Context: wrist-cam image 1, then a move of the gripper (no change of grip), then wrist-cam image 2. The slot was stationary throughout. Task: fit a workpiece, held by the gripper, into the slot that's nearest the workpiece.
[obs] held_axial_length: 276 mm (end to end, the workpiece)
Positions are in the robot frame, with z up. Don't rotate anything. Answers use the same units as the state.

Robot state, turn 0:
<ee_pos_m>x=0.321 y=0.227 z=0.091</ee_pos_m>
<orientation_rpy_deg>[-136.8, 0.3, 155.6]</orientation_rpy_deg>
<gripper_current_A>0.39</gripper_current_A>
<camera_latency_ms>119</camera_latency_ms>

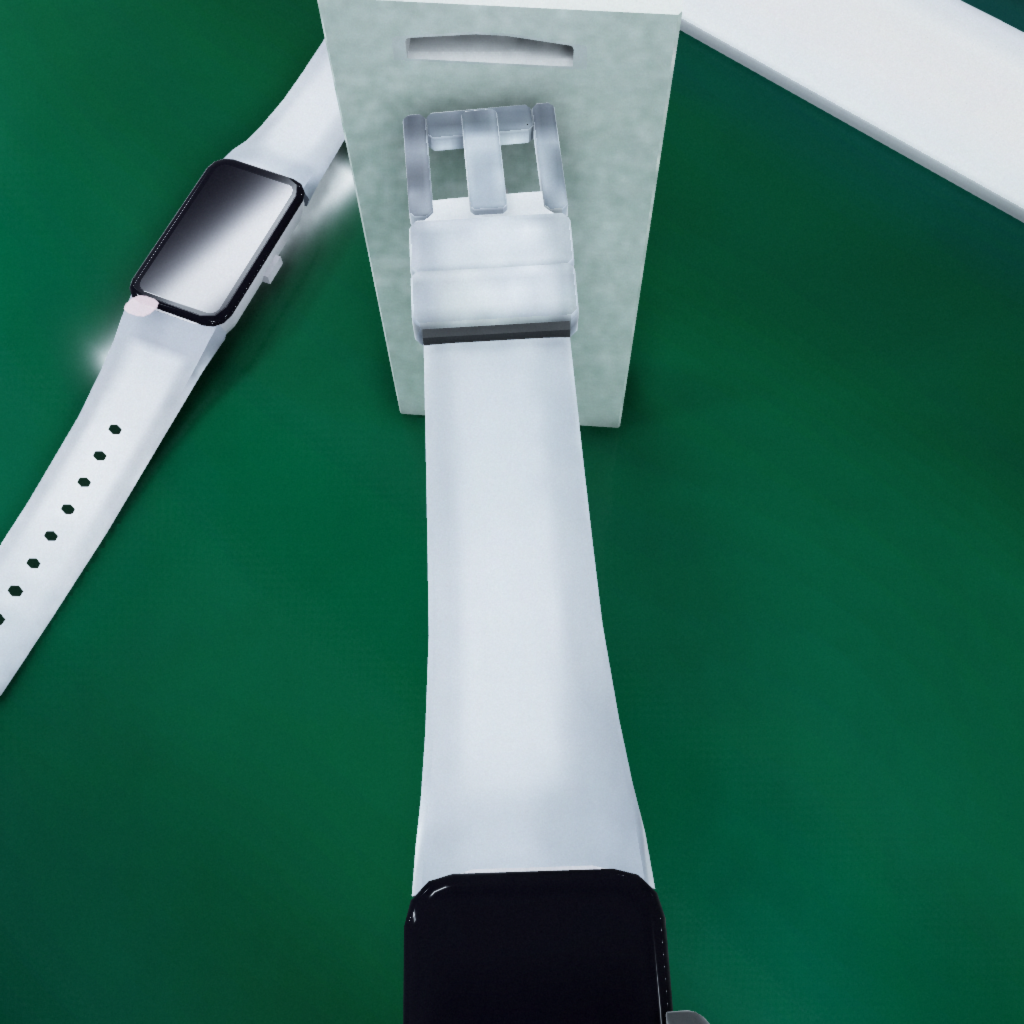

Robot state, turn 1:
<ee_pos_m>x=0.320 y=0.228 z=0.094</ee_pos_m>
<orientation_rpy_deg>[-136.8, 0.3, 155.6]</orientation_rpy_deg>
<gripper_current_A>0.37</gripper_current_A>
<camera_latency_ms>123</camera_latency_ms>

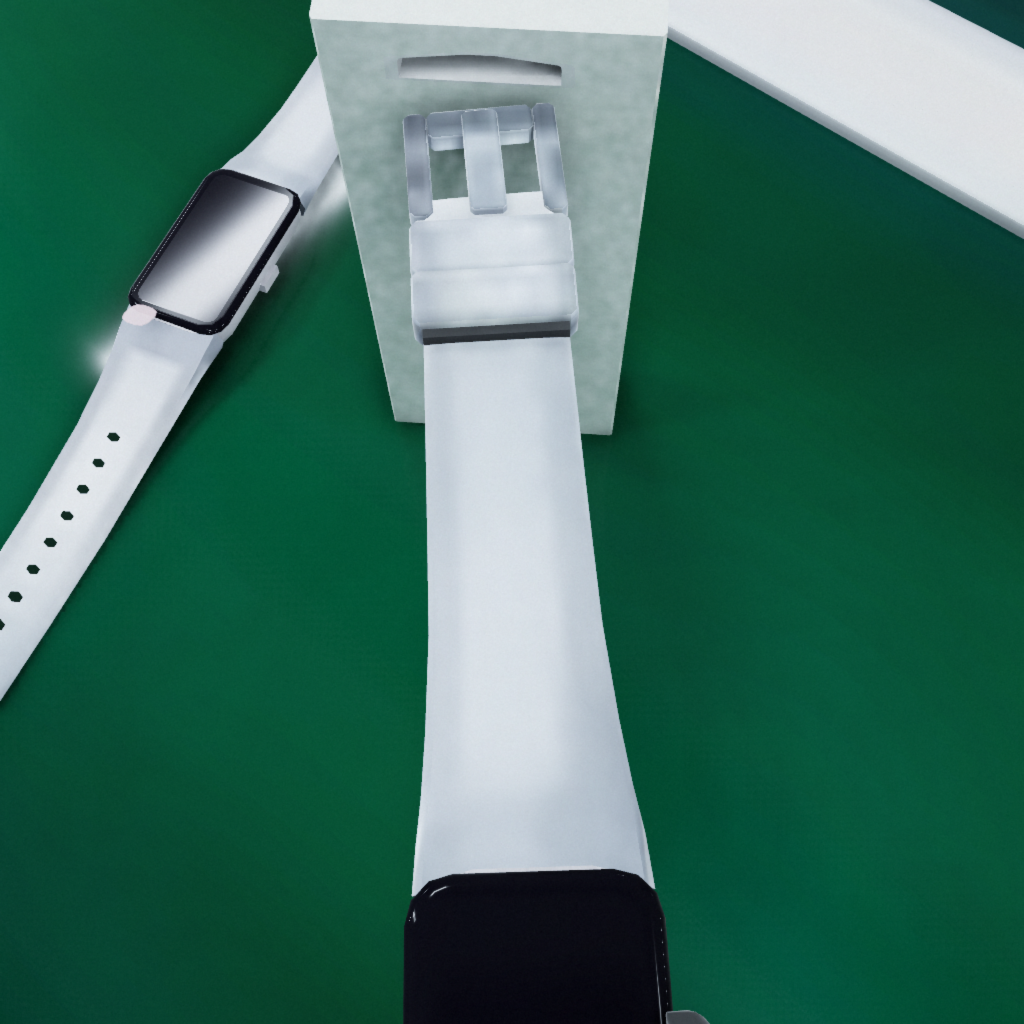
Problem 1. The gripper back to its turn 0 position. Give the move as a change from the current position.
x=0.001 y=-0.001 z=-0.003
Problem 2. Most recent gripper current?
0.37 A
